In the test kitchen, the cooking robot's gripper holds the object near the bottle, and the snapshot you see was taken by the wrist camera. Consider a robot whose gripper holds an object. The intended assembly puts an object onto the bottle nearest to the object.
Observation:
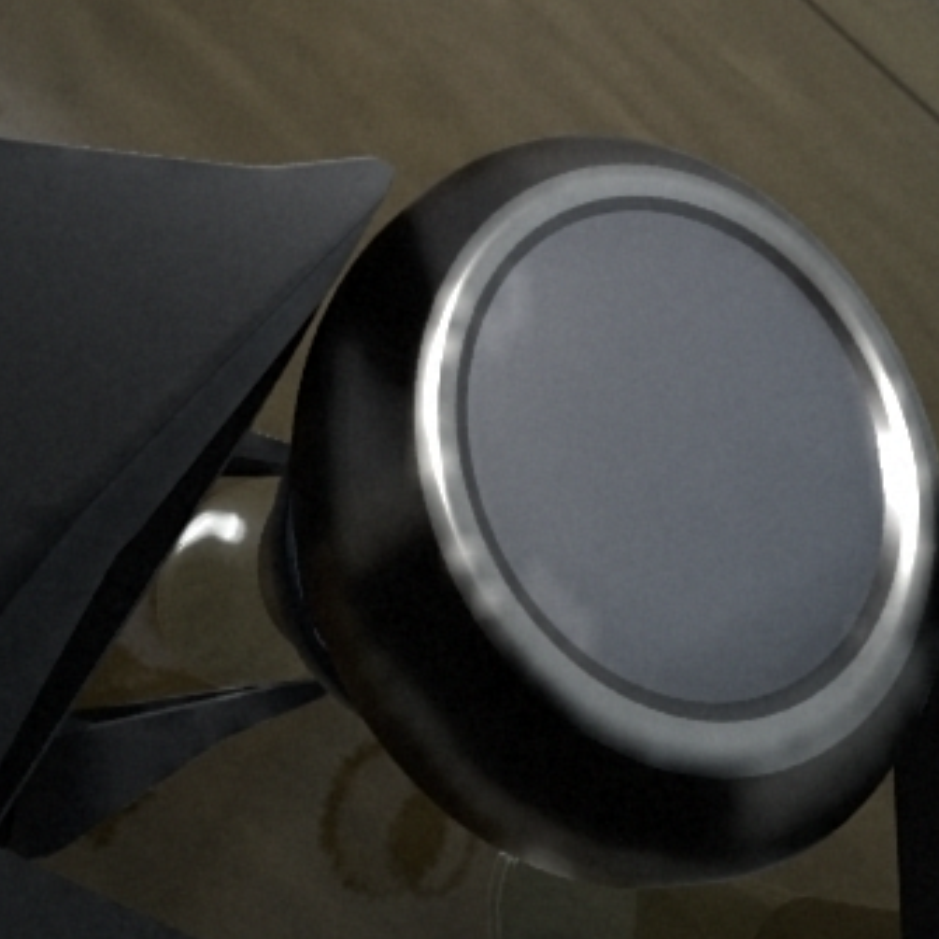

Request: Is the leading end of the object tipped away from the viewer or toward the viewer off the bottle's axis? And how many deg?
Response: 1 deg away
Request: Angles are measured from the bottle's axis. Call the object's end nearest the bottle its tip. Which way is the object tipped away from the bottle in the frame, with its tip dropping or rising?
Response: dropping
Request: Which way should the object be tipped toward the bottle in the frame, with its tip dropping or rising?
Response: rising
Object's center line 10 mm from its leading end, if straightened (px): x=682, y=437
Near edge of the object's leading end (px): x=294, y=552
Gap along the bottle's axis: 73.3 mm
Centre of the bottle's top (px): x=467, y=521
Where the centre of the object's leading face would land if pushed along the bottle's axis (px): x=394, y=529
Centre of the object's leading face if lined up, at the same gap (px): x=730, y=447
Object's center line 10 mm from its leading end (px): x=677, y=430
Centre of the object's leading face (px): x=625, y=455
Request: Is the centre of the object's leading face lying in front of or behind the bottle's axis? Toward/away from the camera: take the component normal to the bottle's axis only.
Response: In front
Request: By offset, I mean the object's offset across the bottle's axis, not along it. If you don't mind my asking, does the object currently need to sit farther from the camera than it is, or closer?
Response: farther
